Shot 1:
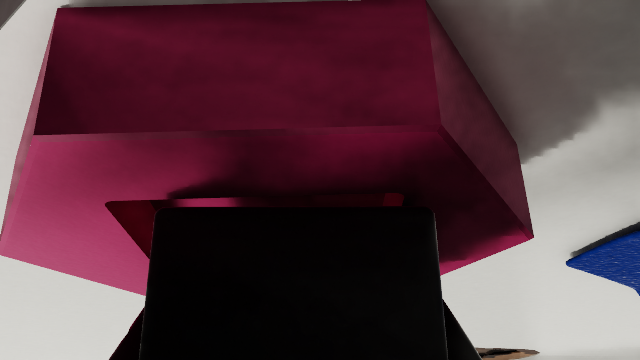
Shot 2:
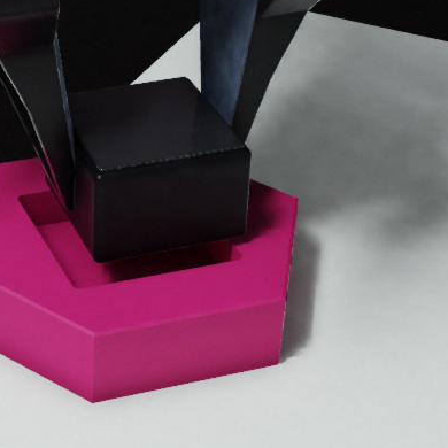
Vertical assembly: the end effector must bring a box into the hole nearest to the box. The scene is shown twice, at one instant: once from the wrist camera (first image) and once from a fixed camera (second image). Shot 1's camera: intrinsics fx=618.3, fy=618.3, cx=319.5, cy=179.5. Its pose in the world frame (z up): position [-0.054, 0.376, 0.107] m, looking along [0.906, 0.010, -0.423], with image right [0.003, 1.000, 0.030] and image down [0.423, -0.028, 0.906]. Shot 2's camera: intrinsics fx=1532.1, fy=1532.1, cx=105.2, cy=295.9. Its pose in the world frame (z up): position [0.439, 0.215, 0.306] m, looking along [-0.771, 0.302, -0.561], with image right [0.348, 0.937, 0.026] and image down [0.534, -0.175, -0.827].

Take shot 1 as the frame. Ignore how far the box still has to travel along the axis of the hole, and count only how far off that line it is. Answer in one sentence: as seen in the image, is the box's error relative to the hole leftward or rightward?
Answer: Its error is rightward.
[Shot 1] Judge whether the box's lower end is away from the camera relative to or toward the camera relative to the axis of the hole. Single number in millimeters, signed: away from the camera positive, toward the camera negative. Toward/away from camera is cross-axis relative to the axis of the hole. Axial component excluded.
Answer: -5.2
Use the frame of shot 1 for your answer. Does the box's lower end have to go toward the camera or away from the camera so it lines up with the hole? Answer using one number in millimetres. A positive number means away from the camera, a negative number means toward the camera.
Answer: 5.2
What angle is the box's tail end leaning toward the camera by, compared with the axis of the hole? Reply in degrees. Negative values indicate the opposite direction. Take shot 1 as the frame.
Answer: -1
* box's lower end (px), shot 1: (297, 248)
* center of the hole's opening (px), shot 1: (266, 247)
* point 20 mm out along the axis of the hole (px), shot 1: (265, 342)
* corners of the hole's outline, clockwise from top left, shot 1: (101, 201), (405, 192), (379, 279), (171, 285)
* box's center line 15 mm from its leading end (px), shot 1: (297, 321)
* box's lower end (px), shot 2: (142, 209)
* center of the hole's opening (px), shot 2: (127, 226)
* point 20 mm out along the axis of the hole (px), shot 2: (129, 168)
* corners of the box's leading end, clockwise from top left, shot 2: (43, 182), (185, 158), (247, 238), (95, 266)
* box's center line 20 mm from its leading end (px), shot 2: (144, 152)
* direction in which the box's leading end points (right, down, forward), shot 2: [-0.01, 0.82, 0.58]
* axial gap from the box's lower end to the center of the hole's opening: 2.0 mm
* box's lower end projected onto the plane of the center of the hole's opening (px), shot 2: (142, 215)
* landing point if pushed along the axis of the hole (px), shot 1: (297, 239)
